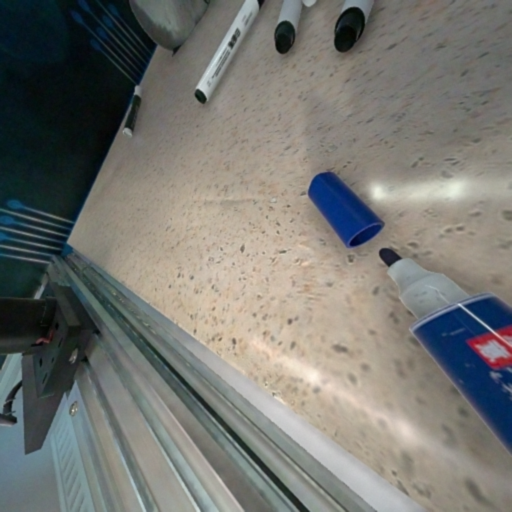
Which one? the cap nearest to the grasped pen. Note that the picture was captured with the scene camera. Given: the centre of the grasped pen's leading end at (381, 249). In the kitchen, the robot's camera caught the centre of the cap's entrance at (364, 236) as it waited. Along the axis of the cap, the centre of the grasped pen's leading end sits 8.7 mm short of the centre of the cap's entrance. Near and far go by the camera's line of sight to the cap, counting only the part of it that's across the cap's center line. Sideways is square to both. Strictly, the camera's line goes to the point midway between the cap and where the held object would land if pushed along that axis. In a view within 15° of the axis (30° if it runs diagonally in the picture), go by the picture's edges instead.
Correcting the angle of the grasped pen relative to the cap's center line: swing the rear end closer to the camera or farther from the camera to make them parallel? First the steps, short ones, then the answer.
If it were straight, the grasped pen would be seen about 76° from end-on
It's seen about 63° from end-on
Its rear end leans 76 - 63 = 13° closer to the camera, so its leading end points farther from the camera
So: farther
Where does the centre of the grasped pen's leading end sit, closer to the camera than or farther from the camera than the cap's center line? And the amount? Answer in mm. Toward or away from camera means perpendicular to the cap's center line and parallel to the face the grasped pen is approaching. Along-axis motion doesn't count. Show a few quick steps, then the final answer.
Leading end at (381, 249), cap at (364, 236)
Gap along the axis ≈ 8.7 mm
Pushed straight in, it lands at (364, 230)
Its miss has a component of 4.7 px closer to the camera
Scale that way ≈ 0.94 px/mm
Offset = 4.7 / 0.94 = 5.0 mm
So: closer, 5.0 mm
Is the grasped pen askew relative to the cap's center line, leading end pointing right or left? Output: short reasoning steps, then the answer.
Leading end at (381, 249)
30 mm back along its center line: (473, 338)
If it were straight, that would be at (462, 340)
The difference has a component of 9.8 px right
At about 5.31 px/mm, that's 9.8 / 5.31 = 1.8 mm
Its rear end leans asin(1.8 / 30) = 3° that way, so its leading end points left
So: left
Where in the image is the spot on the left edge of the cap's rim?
(350, 245)
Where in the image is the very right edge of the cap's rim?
(381, 225)
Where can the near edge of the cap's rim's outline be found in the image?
(360, 231)
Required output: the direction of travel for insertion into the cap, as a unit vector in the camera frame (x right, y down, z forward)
[-0.33, -0.80, 0.51]
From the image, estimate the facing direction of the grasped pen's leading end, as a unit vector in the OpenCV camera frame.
[-0.21, -0.70, 0.68]
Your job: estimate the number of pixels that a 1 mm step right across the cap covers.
2.9
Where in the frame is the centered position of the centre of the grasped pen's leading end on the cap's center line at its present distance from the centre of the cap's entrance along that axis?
(380, 253)
